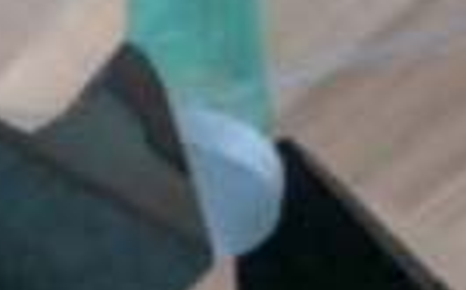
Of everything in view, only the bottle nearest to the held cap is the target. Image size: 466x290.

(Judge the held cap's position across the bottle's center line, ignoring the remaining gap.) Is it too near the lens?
No
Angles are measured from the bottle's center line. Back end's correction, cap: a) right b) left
a
